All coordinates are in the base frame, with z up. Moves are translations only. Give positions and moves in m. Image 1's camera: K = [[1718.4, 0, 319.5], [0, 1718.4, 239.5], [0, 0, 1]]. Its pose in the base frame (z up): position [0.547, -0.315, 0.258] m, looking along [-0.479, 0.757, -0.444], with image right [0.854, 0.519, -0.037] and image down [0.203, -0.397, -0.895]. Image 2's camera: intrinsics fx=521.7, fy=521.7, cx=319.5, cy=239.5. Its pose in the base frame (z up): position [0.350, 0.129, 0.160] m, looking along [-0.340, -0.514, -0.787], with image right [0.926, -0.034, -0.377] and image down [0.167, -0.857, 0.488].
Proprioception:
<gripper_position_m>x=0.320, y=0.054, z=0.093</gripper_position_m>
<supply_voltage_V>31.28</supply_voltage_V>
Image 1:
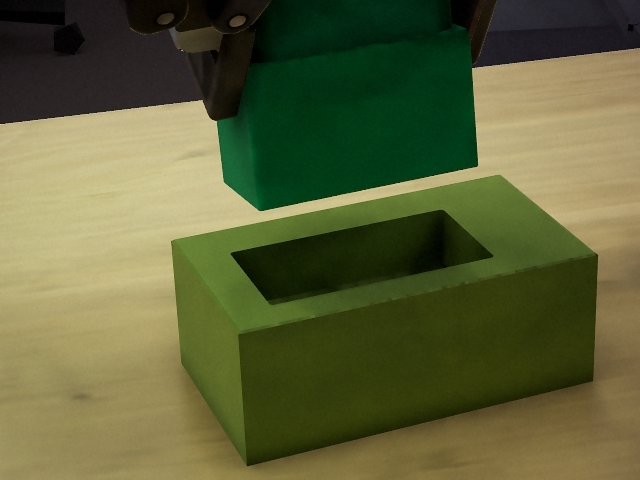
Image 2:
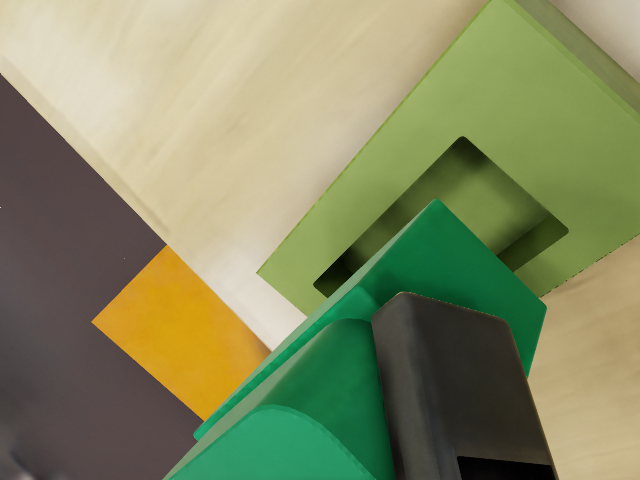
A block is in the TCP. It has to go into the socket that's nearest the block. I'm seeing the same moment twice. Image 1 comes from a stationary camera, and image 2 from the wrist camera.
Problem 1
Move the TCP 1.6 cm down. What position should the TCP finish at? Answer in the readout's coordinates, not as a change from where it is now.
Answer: x=0.320, y=0.054, z=0.077
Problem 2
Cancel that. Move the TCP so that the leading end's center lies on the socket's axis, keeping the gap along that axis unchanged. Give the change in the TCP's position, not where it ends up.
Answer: x=0.001, y=0.003, z=0.000
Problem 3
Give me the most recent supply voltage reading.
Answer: 31.28 V
